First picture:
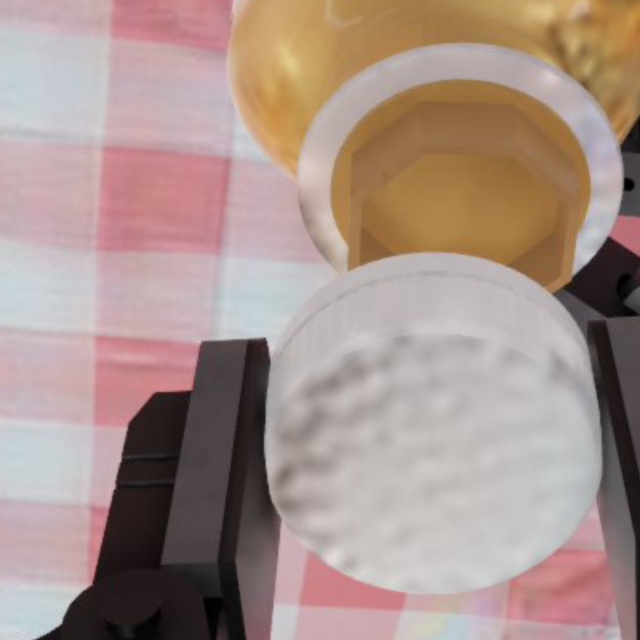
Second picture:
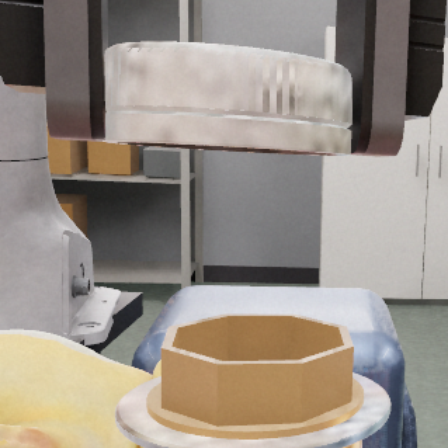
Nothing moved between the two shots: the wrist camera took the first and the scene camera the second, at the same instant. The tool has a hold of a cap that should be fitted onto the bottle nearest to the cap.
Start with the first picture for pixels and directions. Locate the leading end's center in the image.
(431, 390)
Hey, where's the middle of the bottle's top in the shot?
(462, 240)
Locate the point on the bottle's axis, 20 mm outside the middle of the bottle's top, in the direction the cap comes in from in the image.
(467, 345)
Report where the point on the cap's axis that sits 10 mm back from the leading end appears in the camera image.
(433, 447)
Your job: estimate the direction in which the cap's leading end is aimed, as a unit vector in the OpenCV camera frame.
[-0.01, -0.44, 0.90]
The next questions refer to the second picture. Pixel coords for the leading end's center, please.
(231, 149)
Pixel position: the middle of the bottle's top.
(260, 335)
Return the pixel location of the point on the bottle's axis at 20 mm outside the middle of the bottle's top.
(261, 211)
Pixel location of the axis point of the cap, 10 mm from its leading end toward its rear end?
(232, 82)
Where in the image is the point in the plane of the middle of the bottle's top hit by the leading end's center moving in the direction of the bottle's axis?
(231, 333)
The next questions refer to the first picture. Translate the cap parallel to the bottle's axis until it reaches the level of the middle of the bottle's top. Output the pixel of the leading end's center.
(427, 229)
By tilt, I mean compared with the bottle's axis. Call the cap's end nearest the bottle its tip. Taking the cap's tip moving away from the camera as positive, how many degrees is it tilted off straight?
6°
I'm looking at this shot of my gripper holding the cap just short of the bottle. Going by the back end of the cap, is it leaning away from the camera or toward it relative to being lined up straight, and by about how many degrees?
Toward the camera, 6°
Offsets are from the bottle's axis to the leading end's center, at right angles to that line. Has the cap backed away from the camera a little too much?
No
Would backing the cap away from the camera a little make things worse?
No
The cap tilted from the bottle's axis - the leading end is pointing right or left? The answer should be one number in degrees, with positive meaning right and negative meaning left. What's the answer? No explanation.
-1
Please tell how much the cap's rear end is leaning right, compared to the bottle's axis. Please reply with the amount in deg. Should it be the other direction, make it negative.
1
